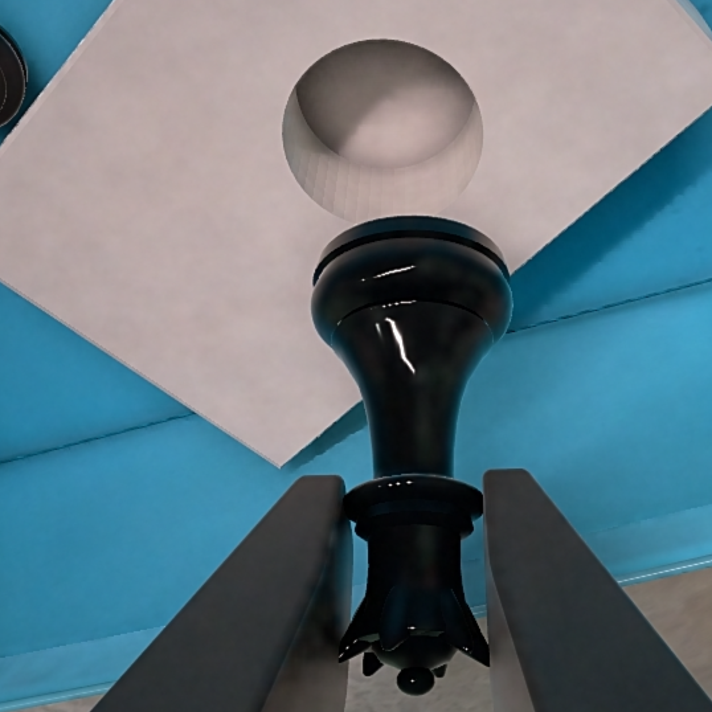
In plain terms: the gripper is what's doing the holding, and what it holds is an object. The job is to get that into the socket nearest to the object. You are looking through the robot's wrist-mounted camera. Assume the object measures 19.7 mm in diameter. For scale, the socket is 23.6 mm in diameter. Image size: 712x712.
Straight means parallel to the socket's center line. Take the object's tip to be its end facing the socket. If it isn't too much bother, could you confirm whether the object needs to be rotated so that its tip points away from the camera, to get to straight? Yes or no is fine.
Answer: Yes

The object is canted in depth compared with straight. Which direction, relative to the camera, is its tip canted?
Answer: Toward the camera

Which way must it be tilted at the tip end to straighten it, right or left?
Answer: right

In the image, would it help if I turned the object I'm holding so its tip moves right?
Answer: Yes

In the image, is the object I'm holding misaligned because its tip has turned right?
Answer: No

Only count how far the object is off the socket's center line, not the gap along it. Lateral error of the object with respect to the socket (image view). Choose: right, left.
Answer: Right

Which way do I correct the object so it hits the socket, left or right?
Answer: left

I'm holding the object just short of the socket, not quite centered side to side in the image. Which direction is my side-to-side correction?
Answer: Leftward.

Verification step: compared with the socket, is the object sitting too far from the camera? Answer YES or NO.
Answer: YES

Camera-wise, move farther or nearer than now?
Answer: Nearer
